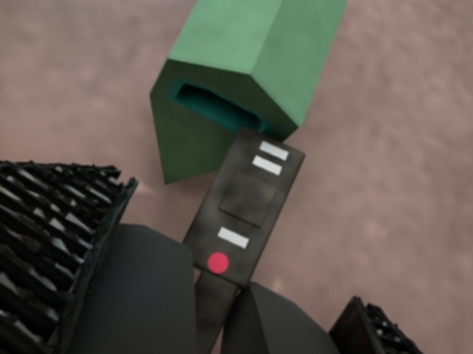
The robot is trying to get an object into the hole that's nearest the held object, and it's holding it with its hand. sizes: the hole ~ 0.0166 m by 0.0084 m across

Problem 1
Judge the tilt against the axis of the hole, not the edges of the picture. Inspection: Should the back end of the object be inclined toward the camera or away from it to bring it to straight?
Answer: The back end should be inclined 9.4° toward the camera.
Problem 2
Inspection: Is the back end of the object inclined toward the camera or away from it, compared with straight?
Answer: The back end is inclined 9.4° away from the camera.
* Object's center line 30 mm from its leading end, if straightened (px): (212, 297)
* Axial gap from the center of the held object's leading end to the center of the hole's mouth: 1 mm
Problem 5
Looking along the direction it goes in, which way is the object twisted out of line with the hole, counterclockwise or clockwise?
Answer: It's twisted 14.3° counterclockwise out of line.
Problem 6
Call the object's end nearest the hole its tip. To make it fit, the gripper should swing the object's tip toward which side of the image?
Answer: Left
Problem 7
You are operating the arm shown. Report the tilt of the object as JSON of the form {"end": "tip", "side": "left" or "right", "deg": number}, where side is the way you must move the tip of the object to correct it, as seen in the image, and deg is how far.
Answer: {"end": "tip", "side": "left", "deg": 3.5}
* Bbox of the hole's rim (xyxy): [175, 83, 266, 139]
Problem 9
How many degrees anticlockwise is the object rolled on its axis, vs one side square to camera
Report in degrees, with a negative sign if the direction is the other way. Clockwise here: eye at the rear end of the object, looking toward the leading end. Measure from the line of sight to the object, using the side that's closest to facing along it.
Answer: 3.5
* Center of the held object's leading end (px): (272, 141)
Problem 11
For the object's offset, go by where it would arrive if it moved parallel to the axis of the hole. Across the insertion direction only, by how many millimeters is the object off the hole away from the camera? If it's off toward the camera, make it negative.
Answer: +2 mm
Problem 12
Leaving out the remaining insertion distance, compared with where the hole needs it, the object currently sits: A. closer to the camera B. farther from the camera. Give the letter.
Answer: B
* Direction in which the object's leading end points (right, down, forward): [0.40, -0.83, 0.38]
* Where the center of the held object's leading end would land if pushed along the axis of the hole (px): (274, 138)
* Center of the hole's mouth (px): (221, 110)
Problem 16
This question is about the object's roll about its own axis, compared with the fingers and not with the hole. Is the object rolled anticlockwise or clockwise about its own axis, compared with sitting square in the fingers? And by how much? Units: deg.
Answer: Anticlockwise, 15.3°
